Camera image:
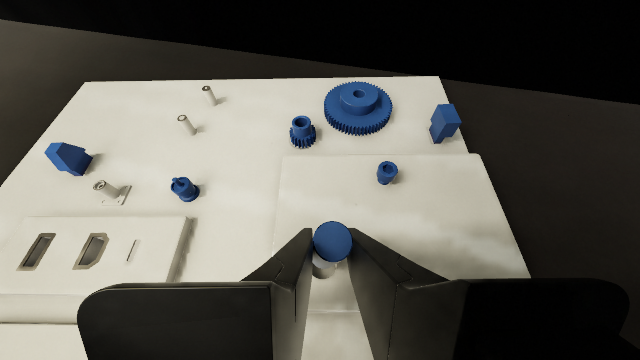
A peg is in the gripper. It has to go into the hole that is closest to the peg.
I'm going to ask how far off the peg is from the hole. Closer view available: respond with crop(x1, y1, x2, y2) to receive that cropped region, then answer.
crop(290, 200, 400, 310)
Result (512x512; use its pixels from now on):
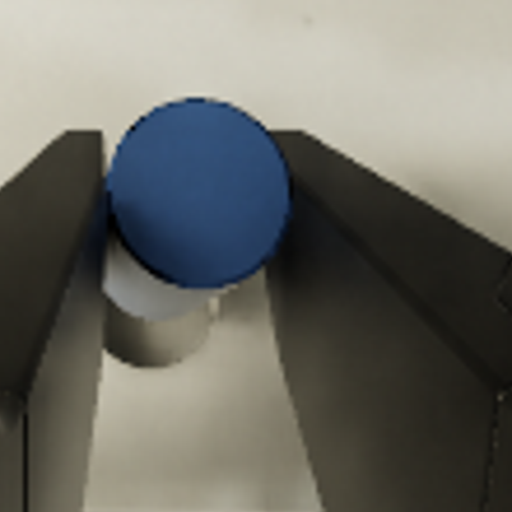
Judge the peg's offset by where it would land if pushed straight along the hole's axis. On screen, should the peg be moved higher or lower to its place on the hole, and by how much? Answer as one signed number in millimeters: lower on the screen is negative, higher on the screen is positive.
-4 mm
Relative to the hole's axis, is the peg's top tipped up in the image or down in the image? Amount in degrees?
down, 7.0°
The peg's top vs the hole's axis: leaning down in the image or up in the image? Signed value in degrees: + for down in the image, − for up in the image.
7.0
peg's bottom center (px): (158, 253)
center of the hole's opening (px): (150, 297)
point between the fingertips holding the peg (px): (166, 180)
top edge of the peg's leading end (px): (158, 188)
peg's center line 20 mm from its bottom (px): (171, 233)
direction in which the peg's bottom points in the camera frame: [-0.06, 0.40, 0.91]
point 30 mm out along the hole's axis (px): (145, 239)
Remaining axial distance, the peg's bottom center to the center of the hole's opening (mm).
Unclear when looking along the axis: about 2 to 18 mm. A look from the side would help.
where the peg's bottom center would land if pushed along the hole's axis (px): (158, 262)
